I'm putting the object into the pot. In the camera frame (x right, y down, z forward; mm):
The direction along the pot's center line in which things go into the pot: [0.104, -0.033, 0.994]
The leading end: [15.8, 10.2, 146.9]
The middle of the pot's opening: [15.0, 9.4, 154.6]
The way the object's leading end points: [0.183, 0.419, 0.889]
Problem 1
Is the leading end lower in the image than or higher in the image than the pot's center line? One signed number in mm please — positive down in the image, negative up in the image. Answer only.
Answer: 0.5
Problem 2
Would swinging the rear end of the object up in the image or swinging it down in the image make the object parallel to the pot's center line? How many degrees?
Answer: Down, 27°
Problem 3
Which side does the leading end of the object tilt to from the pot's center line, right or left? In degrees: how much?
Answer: Right, 5°
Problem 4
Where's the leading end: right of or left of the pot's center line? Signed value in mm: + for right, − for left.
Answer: 1.6
